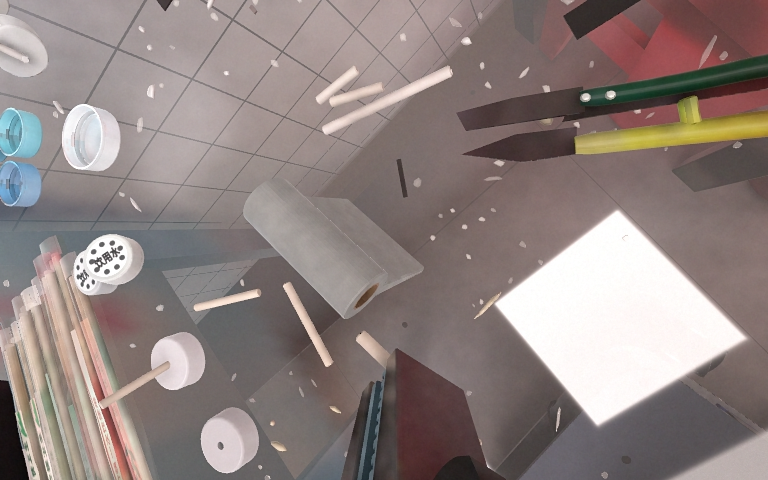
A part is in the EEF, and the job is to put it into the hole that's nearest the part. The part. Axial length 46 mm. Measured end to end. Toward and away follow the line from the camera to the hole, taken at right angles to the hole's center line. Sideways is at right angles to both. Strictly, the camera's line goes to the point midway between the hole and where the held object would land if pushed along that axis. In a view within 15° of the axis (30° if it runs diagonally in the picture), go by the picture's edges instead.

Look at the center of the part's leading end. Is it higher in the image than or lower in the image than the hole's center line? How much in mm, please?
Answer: Lower, 10.0 mm

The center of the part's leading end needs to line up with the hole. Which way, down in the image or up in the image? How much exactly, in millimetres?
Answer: Up, 10.0 mm

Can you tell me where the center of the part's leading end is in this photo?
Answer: [359, 334]

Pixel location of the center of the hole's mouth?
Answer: [366, 296]

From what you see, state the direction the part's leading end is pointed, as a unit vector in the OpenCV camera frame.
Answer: [-0.73, -0.61, 0.30]

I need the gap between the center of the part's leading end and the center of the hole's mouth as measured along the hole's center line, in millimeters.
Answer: 6.5 mm

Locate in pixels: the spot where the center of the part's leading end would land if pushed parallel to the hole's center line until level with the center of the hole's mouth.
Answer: [345, 320]

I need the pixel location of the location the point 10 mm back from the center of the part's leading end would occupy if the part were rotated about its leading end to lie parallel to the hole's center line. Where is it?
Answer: [382, 357]
